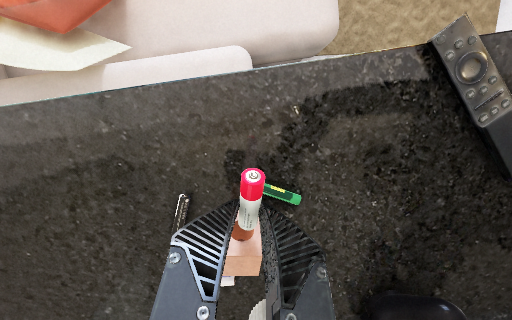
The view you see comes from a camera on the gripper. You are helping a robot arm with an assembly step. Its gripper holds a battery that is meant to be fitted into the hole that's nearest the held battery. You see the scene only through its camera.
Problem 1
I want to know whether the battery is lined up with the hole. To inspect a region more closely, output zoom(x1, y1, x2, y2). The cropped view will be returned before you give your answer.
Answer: zoom(170, 170, 300, 300)
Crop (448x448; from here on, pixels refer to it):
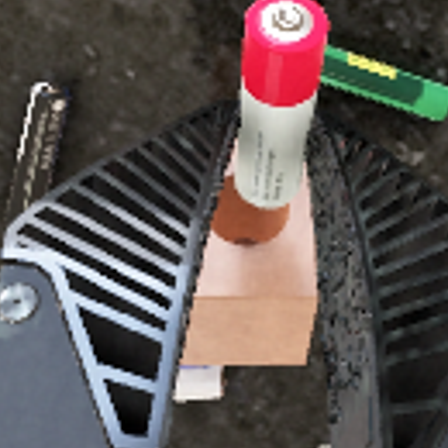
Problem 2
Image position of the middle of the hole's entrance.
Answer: [247, 207]
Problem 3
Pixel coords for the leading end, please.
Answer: [268, 179]
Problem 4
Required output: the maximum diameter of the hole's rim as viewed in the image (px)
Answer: 85 px
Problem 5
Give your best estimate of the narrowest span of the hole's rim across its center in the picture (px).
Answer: 74 px
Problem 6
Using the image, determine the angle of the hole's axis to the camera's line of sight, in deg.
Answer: 32°
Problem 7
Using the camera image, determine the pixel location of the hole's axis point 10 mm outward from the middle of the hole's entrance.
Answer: [249, 182]
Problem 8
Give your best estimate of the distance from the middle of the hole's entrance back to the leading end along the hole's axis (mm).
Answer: 19 mm
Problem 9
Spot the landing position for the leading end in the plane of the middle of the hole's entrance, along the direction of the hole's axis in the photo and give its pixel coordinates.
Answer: [263, 229]
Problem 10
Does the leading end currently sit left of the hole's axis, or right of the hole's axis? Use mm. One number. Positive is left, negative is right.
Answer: -4
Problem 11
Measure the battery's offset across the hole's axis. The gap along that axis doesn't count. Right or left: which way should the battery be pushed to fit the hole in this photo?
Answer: It should be pushed to the left.
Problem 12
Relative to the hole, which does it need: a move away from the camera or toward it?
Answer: away
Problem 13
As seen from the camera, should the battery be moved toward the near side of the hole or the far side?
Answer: far
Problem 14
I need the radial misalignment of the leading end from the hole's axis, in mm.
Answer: 7 mm
